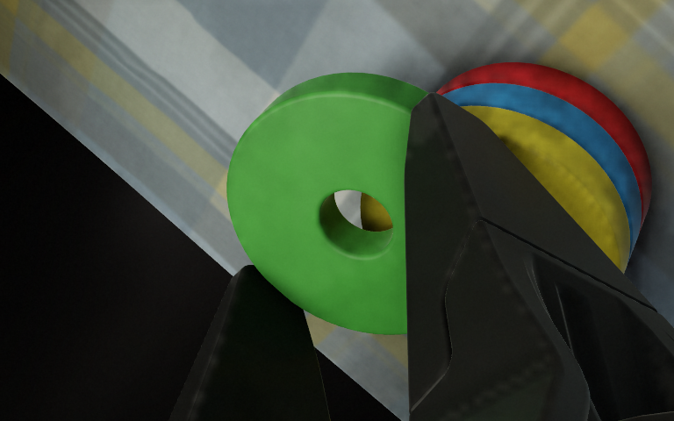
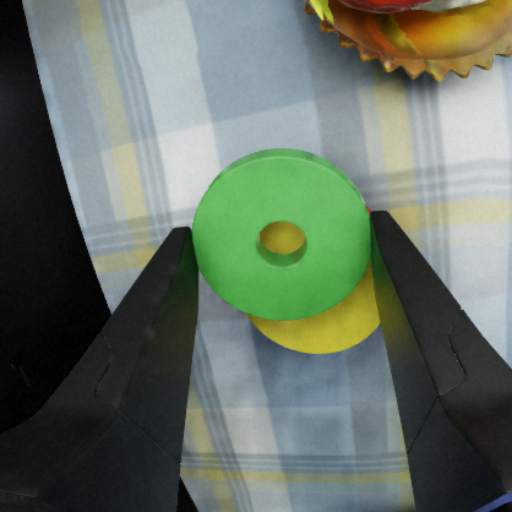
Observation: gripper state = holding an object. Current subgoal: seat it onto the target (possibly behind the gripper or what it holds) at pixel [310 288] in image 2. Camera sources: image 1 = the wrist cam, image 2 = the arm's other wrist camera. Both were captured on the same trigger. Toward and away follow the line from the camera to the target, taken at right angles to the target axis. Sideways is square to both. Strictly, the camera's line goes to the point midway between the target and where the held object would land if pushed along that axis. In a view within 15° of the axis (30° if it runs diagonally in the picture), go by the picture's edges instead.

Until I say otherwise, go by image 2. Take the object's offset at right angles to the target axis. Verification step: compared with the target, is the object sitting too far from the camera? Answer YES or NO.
NO
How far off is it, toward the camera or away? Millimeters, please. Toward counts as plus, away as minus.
+14 mm
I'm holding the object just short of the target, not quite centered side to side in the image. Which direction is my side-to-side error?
Leftward.
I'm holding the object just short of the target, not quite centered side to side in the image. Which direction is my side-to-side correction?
Rightward.
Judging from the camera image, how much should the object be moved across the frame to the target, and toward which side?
13 mm toward the right
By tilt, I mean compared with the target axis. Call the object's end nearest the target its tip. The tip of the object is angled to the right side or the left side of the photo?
It is angled to the left side.
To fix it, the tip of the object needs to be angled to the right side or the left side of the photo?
It needs to be angled to the right side.
